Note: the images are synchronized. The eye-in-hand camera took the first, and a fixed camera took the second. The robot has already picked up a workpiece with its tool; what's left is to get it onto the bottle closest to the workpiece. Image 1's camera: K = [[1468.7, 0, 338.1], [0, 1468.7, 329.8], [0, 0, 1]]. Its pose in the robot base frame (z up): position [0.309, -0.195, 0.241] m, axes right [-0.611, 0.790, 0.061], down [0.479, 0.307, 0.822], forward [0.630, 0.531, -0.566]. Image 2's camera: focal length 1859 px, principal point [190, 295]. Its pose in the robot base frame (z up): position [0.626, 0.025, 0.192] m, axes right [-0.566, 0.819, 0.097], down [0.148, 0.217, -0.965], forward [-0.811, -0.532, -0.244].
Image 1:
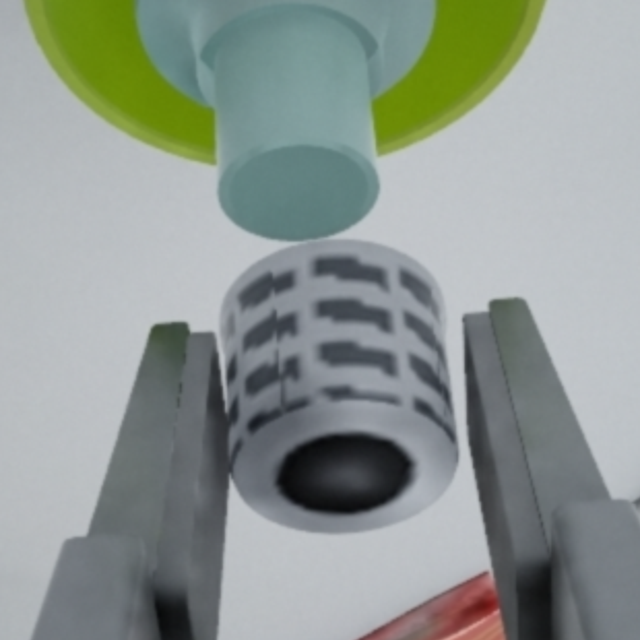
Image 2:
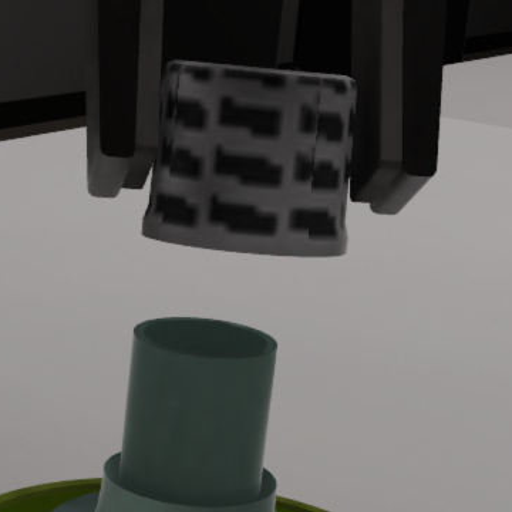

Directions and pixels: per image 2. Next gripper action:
Tilt the workpiece's back end 7° closer to the camera, pivoting on its leading end. Shift the workpiece 4 mm left and 6 mm farther from the camera. Then push it straight on.
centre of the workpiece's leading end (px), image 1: [332, 319]
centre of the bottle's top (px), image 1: [298, 192]
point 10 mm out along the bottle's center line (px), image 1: [302, 256]
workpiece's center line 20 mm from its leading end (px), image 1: [343, 452]
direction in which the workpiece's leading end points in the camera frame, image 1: [-0.06, -0.75, 0.66]
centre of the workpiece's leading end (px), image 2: [243, 242]
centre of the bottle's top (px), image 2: [205, 336]
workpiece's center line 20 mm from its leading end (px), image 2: [258, 92]
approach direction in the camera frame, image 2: [-0.10, 0.96, 0.24]
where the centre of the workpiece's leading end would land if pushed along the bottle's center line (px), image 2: [232, 351]
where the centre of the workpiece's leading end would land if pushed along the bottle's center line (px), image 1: [325, 222]
